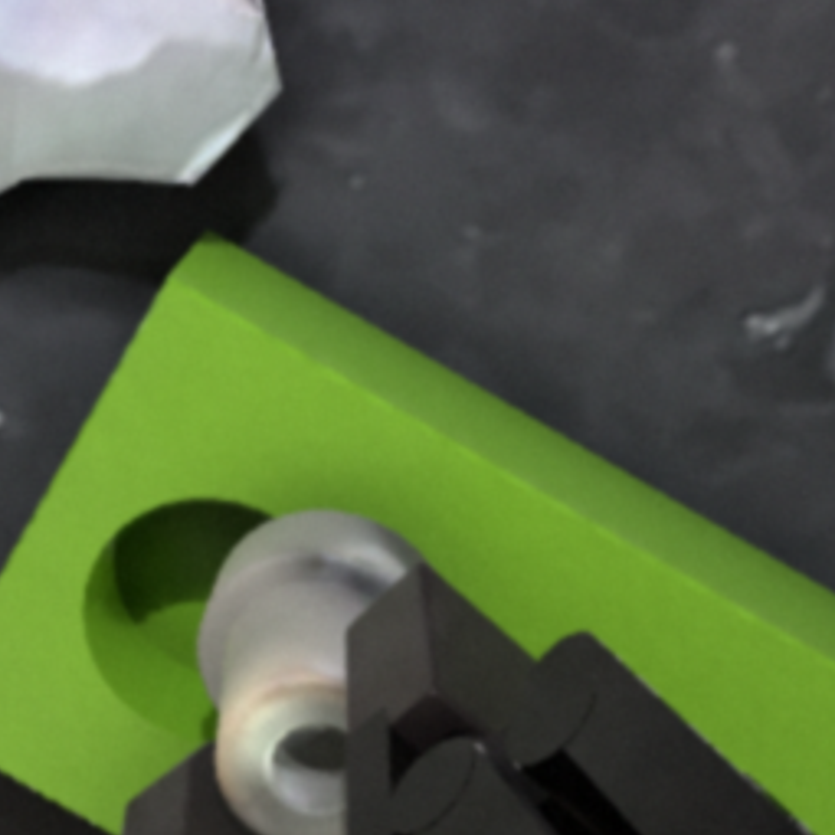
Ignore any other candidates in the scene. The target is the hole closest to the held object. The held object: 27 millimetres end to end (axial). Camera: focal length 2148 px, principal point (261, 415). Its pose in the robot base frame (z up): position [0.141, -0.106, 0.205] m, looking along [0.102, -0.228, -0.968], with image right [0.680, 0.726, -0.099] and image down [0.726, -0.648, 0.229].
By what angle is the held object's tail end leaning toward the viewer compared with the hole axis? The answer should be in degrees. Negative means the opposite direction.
-8.3
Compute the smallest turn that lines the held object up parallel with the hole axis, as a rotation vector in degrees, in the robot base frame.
[-8, -3, 0]
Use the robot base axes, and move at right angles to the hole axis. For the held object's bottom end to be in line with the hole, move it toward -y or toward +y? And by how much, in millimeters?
-y, 9.1 mm
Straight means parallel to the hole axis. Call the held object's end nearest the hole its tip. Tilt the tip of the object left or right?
Left
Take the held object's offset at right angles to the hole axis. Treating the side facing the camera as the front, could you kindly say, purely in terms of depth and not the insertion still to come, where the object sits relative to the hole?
In front of it
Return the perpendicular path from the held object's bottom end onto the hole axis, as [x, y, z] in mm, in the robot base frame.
[-5.9, -9.1, 0.0]
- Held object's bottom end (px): (331, 616)
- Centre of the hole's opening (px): (212, 622)
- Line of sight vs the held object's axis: 27.2°
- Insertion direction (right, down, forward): [0.10, -0.23, 0.97]
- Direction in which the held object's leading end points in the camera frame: [0.17, -0.35, 0.92]
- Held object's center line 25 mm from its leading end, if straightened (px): (308, 723)
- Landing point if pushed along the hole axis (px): (333, 605)
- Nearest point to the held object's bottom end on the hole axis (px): (208, 633)
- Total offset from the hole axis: 10.8 mm
